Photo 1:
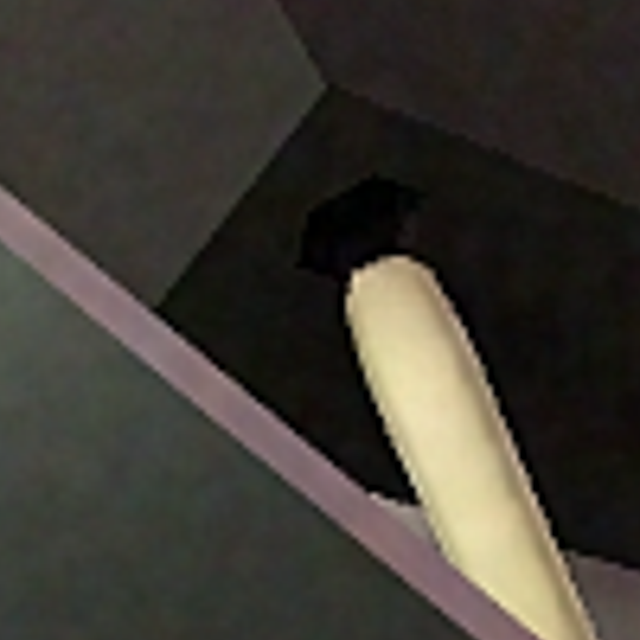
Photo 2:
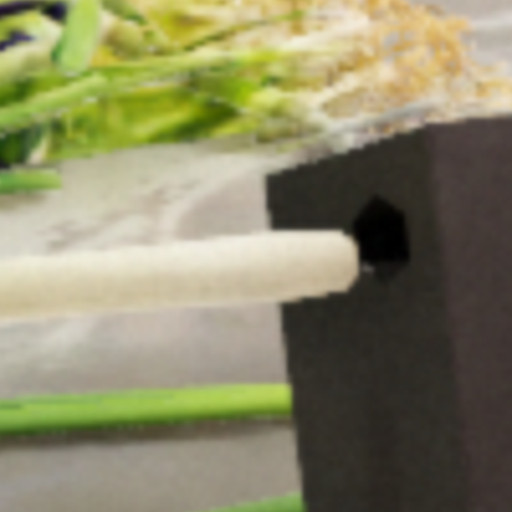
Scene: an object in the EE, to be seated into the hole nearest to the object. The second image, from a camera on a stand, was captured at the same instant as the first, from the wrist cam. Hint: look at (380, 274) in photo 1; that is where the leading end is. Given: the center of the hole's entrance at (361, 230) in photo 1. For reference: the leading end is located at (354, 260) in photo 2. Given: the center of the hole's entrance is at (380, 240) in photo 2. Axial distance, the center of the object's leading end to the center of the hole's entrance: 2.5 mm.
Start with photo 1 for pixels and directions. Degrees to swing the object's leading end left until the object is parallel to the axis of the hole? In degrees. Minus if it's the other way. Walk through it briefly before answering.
Leading end at (380, 274)
20 mm back along its center line: (475, 492)
If it were straight, that would be at (496, 483)
The difference has a component of 22.7 px left
At about 16.2 px/mm, that's 22.7 / 16.2 = 1.4 mm
Its back end leans asin(1.4 / 20) = 4° that way, so its leading end points right
Answer: 4
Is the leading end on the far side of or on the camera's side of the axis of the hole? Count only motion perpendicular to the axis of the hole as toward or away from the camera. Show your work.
Photo 1: leading end at (380, 274), hole at (361, 230)
Photo 2: leading end at (354, 260), hole at (380, 240)
Let g be the gap along the axis, d the offset away from photo 1's camera, and s the offset to the right in photo 1
s ≈ -0.3 mm
In photo 1 it looks 3.2 mm out along the axis: 0.72 g + 0.69 d = 3.2
In photo 2 it looks 1.6 mm across the axis (down is positive): 0.88 d + 0.48 s = 1.6
Solving: g = 2.5 mm, d = 2.0 mm
Answer: far side
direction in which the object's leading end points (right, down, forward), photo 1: [-0.31, -0.67, 0.68]
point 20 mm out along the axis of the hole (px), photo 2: (207, 262)
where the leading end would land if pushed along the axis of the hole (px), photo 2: (374, 257)
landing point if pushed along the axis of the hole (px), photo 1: (367, 250)
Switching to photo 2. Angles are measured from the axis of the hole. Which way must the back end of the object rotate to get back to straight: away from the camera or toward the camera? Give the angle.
Toward the camera, 3°
